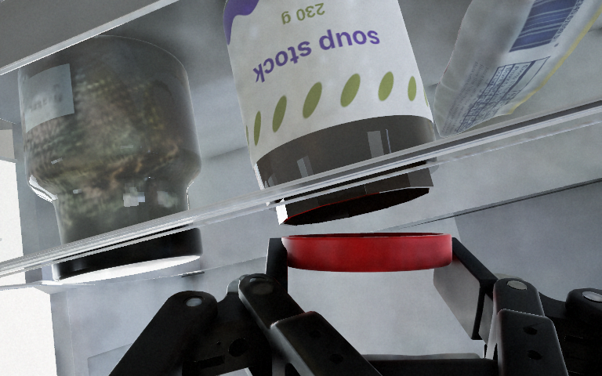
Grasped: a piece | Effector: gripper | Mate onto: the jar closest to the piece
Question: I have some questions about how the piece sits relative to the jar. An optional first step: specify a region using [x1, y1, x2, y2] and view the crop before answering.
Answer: [190, 40, 480, 330]
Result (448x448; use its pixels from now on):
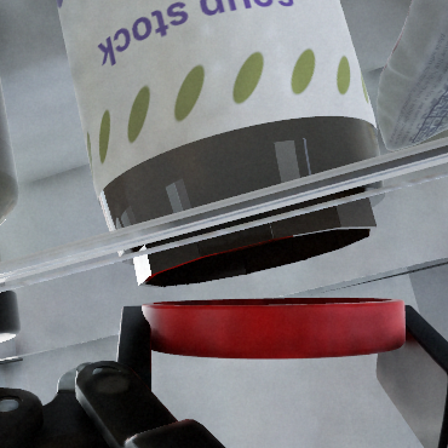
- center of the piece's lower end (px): (269, 301)
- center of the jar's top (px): (257, 261)
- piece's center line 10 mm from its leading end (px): (270, 341)
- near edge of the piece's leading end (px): (268, 305)
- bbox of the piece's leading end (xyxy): [142, 297, 404, 305]
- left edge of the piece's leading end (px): (143, 303)
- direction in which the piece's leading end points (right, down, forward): [-0.02, -1.00, 0.09]
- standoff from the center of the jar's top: 0.009 m
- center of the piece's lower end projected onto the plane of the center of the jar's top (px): (260, 265)
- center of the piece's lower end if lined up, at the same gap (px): (265, 299)
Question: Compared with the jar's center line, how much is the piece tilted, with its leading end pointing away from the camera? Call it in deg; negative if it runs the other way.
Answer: -4.5
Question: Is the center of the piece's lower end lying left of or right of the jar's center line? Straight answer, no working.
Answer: right
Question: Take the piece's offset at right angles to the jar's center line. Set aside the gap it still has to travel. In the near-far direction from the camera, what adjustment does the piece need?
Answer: Move it nearer the camera.
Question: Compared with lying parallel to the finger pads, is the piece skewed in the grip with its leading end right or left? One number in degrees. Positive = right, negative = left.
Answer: -1.2
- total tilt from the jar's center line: 12.0°
